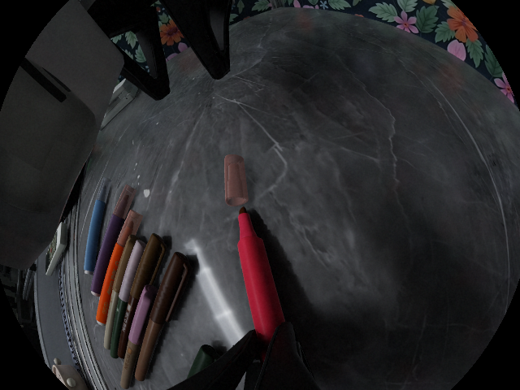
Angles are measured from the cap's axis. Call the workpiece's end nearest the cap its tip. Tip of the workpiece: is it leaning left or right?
Left.
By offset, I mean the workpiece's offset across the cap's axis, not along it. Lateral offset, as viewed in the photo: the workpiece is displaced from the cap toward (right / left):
Right
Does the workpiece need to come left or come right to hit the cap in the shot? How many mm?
Left, 3.9 mm
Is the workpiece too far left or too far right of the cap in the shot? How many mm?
Right, 3.9 mm
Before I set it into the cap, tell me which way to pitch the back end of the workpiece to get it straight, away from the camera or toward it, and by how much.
Away from the camera by 13.8°
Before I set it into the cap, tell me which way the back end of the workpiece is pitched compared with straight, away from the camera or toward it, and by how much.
Toward the camera by 13.8°
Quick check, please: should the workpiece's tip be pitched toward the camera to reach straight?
Yes
